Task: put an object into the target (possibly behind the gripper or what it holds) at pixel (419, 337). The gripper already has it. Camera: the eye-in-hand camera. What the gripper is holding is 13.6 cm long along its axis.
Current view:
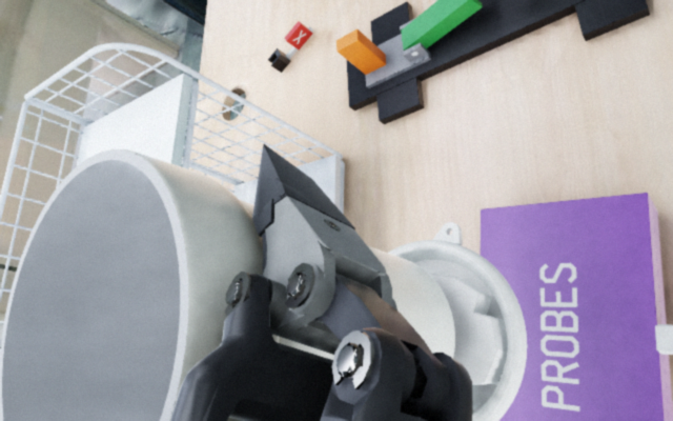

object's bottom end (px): (385,334)
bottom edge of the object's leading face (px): (378,414)
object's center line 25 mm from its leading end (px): (351,333)
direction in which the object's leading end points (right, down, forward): [0.62, 0.19, 0.76]
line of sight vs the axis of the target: 29 degrees
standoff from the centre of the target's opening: 12.5 mm
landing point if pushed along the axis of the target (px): (400,336)
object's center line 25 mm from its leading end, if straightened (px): (352,328)
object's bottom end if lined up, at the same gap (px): (404,335)

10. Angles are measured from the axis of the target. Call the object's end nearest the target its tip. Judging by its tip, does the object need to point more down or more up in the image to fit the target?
down

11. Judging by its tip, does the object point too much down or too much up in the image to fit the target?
up

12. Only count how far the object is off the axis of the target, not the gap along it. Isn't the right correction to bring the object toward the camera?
Yes

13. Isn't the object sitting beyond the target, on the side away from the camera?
Yes

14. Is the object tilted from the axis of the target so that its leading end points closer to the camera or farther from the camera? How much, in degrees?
0 degrees
